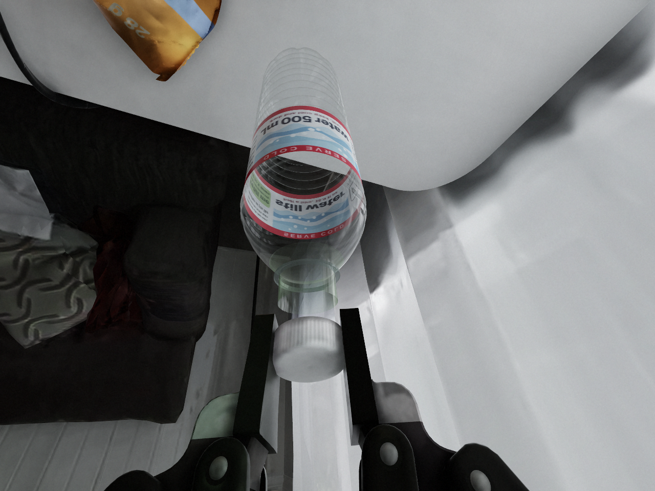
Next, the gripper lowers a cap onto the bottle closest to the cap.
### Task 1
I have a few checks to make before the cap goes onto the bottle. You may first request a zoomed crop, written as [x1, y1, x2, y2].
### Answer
[210, 210, 360, 360]
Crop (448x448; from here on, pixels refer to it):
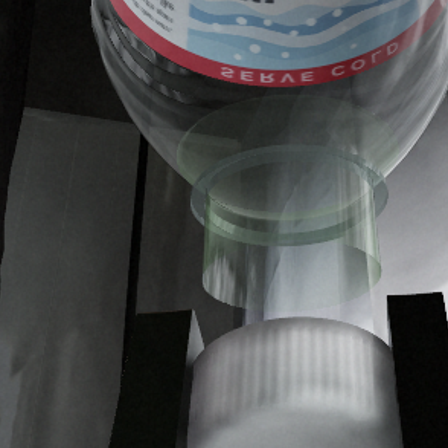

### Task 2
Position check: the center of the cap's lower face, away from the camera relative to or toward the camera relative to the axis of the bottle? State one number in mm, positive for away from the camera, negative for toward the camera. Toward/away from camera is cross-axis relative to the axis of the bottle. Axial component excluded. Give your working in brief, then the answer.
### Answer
Leading end at (295, 381), bottle at (290, 205)
Gap along the axis ≈ 23.2 mm
Pushed straight on, it lands at (290, 219)
Its miss has a component of 13.6 px away from the camera
Scale that way ≈ 3.23 px/mm
Offset = 13.6 / 3.23 = 4.2 mm
Final answer: 4.2

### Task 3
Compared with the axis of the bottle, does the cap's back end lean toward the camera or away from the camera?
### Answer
Toward

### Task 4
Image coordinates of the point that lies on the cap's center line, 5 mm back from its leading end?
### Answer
(296, 418)

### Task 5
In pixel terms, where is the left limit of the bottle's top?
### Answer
(190, 210)

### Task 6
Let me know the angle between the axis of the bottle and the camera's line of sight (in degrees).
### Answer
62°

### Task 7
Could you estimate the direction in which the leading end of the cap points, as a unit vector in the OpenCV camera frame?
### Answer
[-0.07, -0.62, 0.78]

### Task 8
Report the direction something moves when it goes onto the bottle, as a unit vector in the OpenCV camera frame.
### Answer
[-0.08, -0.81, 0.58]

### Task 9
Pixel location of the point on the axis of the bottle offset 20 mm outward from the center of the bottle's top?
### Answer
(295, 346)

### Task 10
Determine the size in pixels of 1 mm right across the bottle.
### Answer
7.1

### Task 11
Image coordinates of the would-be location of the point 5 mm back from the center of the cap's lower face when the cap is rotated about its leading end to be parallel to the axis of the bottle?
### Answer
(297, 422)

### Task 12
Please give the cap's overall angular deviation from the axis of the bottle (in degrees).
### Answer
16°
